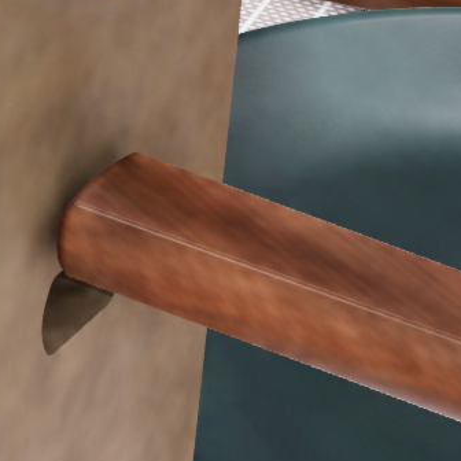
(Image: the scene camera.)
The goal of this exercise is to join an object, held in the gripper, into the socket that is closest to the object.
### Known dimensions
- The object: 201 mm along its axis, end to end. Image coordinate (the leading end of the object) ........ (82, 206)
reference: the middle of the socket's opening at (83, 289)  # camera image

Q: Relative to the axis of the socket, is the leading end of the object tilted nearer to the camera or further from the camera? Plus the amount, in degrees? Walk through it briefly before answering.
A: If it were straight, the object would be seen about 66° from end-on
It's seen about 66° from end-on
Its back end leans 66 - 66 = 0°
Answer: 0 degrees

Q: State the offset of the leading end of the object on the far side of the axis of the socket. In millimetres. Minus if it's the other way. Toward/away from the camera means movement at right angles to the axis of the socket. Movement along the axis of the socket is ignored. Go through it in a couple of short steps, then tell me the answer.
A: Leading end at (82, 206), socket at (83, 289)
Gap along the axis ≈ 0.6 mm
Pushed straight in, it lands at (78, 204)
Its miss has a component of 35.2 px nearer to the camera
Scale that way ≈ 3.72 px/mm
Offset = 35.2 / 3.72 = 9.5 mm
Answer: -9.5

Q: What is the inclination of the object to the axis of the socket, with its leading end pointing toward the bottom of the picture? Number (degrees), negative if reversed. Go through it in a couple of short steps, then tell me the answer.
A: Leading end at (82, 206)
30 mm back along its center line: (337, 298)
If it were straight, that would be at (337, 298)
The difference has a component of 0.4 px toward the bottom of the picture
At about 9.88 px/mm, that's 0.4 / 9.88 = 0.0 mm
Its back end leans asin(0.0 / 30) = 0° that way
Answer: 0

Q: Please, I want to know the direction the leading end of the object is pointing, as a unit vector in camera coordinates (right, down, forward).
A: [-0.82, -0.33, 0.46]

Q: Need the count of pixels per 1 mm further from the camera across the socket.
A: 3.6

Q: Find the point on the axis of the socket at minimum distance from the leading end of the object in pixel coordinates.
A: (88, 291)
